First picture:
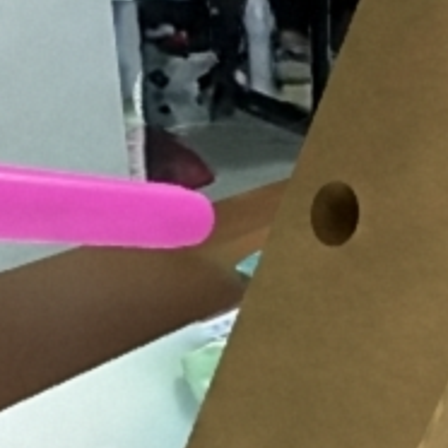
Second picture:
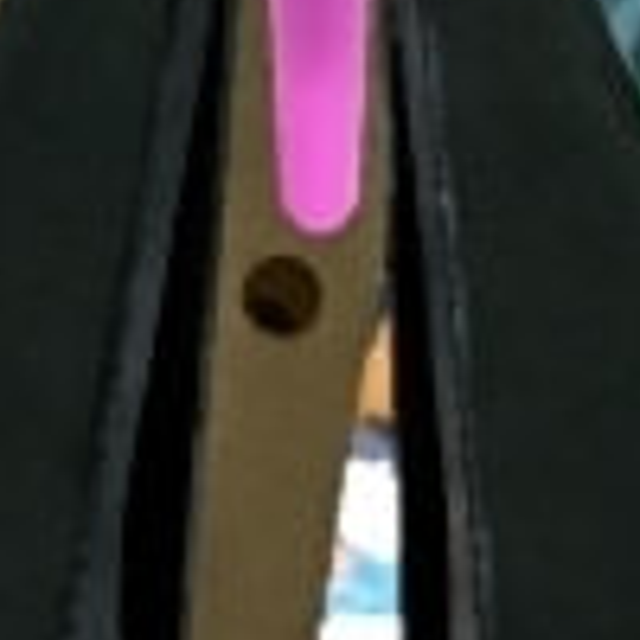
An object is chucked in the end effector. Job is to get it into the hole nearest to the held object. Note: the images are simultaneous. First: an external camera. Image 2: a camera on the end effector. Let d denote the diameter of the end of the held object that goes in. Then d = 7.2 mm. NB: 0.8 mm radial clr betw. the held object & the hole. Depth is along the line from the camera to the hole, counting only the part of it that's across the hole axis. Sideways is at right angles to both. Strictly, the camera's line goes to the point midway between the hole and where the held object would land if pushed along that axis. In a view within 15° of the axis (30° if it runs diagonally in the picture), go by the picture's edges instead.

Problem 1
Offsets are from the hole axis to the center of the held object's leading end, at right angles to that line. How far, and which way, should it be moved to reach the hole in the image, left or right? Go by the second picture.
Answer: 1.4 mm right
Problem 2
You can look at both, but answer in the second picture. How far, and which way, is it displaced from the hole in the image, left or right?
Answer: 1.4 mm left
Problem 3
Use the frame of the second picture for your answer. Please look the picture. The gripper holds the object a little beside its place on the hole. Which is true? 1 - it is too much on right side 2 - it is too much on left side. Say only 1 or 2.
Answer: 2
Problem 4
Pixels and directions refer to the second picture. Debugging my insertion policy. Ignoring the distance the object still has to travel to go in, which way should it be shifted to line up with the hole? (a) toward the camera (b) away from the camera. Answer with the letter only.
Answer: a
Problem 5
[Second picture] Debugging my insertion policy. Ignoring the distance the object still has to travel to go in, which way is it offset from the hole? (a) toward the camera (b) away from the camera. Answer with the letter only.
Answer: b
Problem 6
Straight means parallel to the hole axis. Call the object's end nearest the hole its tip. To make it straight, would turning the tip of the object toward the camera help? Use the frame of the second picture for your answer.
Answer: Yes
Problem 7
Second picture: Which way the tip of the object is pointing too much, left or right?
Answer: It points too much to the right.
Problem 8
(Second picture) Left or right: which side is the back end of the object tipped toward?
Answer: Left
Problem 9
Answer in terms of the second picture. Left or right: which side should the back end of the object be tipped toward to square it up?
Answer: Right
